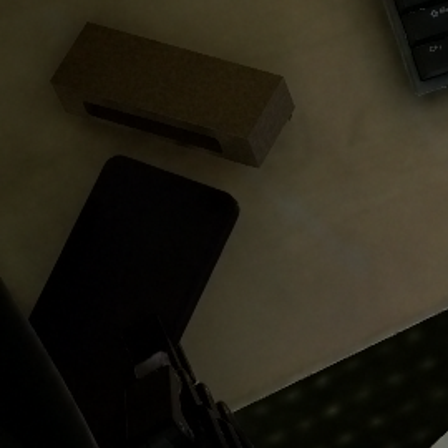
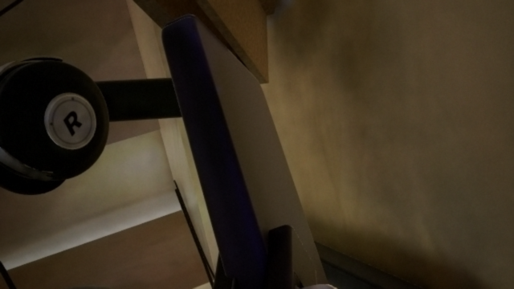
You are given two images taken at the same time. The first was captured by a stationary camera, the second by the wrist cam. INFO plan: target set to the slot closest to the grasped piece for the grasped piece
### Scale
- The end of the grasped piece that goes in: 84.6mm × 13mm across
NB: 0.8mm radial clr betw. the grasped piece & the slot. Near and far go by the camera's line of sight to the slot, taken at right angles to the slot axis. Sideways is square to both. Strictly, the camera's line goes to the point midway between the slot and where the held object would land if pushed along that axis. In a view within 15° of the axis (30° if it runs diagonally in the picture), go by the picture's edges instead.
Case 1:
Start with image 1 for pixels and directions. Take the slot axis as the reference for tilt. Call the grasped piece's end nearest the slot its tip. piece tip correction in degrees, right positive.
5
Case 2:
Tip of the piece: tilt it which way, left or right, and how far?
5° to the right
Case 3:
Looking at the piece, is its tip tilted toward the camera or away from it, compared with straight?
toward
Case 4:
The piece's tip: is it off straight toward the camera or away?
Toward, by 15°.
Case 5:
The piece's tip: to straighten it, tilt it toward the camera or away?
Away, by 15°.
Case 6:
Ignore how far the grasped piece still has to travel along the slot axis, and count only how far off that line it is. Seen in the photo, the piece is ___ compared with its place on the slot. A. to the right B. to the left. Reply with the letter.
A
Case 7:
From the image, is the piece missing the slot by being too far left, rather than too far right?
No
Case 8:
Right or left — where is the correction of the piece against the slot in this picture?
Left
